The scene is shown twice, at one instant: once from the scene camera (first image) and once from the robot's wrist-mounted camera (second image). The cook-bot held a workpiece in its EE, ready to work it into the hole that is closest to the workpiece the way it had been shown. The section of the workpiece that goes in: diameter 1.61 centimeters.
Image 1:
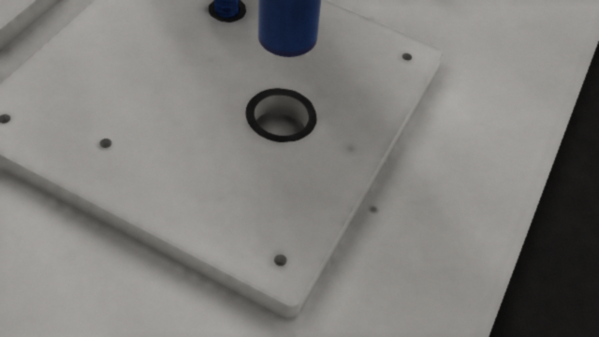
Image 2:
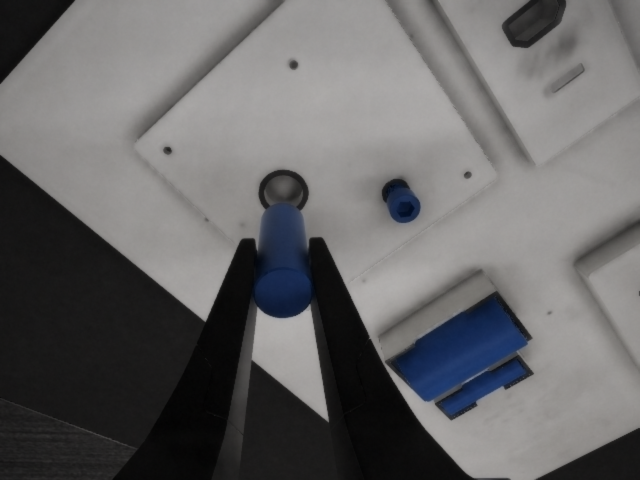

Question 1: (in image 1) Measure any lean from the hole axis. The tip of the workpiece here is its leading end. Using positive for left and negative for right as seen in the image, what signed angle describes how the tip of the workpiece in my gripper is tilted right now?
-4°
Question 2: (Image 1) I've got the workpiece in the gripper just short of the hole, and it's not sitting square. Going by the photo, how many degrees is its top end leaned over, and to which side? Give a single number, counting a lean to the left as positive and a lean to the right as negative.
4°
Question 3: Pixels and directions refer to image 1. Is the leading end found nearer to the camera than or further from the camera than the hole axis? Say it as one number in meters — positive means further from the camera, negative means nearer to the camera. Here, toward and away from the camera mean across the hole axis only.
-0.001
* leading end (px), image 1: (287, 37)
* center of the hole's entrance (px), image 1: (281, 114)
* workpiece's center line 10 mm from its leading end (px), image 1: (289, 8)
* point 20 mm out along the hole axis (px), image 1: (288, 68)
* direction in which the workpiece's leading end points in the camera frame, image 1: [-0.05, 0.60, 0.80]
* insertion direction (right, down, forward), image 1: [-0.11, 0.60, 0.79]
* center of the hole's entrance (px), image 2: (283, 193)
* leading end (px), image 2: (282, 222)
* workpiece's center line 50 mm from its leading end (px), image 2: (284, 293)
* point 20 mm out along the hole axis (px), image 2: (283, 212)
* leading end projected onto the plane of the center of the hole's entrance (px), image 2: (283, 190)
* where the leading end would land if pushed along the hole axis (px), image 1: (277, 115)
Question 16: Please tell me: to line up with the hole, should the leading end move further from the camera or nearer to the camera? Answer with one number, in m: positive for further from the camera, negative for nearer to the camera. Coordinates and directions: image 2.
+0.002
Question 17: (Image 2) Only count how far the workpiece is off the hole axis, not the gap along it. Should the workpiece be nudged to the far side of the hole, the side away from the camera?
Yes
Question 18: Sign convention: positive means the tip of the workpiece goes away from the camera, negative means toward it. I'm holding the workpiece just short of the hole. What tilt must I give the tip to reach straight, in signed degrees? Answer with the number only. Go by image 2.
-3
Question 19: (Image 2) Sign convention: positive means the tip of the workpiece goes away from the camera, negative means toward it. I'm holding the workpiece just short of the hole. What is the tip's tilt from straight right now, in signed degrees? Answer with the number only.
3
